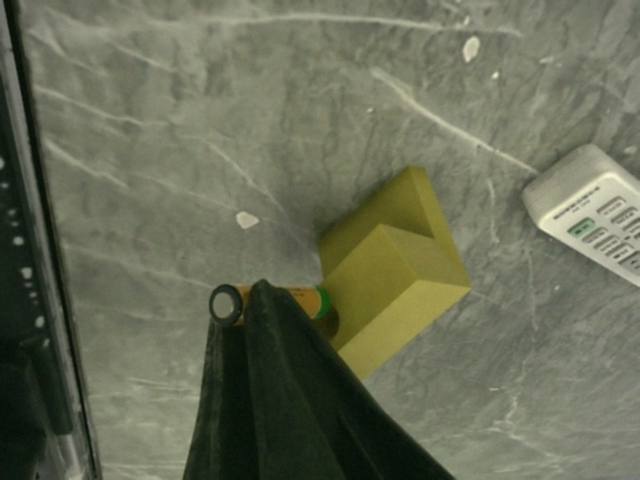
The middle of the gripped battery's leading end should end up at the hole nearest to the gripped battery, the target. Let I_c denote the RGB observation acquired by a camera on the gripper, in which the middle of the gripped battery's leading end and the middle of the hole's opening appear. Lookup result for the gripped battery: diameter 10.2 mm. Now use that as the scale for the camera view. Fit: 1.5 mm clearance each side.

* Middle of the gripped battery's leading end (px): (318, 301)
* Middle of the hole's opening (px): (322, 321)
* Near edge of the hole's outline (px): (339, 323)
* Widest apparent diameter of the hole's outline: 43 px
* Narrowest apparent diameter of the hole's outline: 33 px
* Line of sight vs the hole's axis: 39 deg
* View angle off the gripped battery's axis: 31 deg
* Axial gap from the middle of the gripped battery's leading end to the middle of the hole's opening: 2.4 mm
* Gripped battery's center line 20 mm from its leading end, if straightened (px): (273, 297)
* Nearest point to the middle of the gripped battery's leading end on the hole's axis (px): (317, 321)

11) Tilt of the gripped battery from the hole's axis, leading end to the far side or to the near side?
Far side

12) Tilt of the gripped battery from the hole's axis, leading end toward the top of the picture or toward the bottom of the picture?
Up

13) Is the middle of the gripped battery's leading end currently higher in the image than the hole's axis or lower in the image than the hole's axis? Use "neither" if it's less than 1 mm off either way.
Higher
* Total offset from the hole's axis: 6.3 mm
